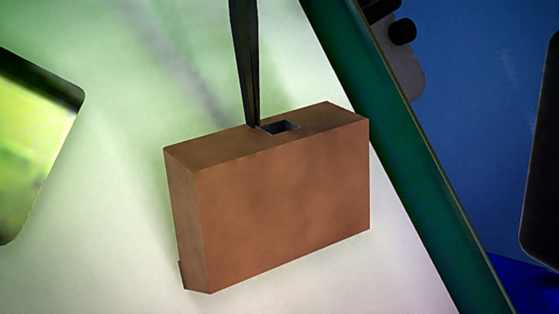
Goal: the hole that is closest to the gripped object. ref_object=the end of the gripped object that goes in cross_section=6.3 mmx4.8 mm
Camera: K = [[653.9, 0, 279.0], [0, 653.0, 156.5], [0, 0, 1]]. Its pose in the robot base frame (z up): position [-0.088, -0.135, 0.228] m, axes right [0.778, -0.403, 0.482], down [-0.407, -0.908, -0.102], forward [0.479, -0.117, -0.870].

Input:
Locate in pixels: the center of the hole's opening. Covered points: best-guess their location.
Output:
(278,127)
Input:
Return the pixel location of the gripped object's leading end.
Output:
(253,125)
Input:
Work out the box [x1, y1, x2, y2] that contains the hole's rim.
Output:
[258, 119, 299, 134]
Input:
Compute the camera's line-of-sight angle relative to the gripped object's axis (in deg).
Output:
65 deg
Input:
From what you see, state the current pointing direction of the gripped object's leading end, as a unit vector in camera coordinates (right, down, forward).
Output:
[0.06, 0.88, 0.47]
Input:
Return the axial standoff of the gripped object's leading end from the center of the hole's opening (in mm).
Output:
1.7 mm
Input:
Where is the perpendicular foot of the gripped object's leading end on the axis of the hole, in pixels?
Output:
(278,122)
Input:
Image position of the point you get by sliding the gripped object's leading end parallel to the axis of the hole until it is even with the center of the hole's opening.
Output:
(253,130)
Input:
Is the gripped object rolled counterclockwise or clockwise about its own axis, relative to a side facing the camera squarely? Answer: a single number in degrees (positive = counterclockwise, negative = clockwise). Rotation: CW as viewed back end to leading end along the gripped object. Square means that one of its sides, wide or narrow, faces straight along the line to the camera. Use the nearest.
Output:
29
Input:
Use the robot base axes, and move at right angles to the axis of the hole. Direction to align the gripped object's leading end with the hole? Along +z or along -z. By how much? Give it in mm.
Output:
+z, 3.5 mm
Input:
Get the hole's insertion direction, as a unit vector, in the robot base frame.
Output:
[-0.12, -0.90, -0.42]
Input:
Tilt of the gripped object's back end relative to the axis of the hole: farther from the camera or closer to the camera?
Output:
Closer
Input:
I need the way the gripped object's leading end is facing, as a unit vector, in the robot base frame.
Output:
[-0.09, -0.88, -0.47]
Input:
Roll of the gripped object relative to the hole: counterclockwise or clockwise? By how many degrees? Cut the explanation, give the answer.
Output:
Counterclockwise, 1 deg
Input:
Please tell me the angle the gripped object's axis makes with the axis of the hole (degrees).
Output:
4 deg
